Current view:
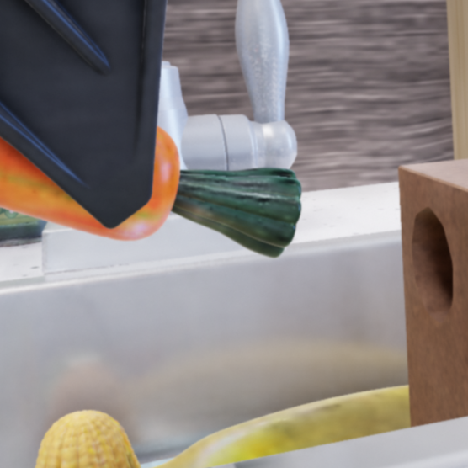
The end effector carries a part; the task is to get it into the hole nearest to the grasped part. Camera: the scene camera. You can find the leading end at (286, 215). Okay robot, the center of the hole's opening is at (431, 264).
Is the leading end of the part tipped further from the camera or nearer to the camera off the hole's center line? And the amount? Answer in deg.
further, 12 deg

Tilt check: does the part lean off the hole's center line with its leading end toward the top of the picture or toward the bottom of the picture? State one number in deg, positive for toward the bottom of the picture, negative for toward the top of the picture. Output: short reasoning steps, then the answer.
Leading end at (286, 215)
50 mm back along its center line: (90, 169)
If it were straight, that would be at (86, 237)
The difference has a component of 63.7 px toward the top of the picture
At about 4.16 px/mm, that's 63.7 / 4.16 = 15.3 mm
Its rear end leans asin(15.3 / 50) = 18° that way, so its leading end points toward the bottom of the picture
Answer: +18

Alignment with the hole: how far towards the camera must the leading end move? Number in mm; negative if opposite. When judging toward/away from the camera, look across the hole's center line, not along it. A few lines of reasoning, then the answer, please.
Leading end at (286, 215), hole at (431, 264)
Gap along the axis ≈ 33.8 mm
Pushed straight in, it lands at (410, 201)
Its miss has a component of 13.2 px further from the camera
Scale that way ≈ 1.26 px/mm
Offset = 13.2 / 1.26 = 10.5 mm
Answer: +10.5

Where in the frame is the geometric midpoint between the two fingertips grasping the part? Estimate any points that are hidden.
(127, 186)

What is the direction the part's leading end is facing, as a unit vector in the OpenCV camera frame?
[0.91, 0.20, 0.37]

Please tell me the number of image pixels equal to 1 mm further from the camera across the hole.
1.3
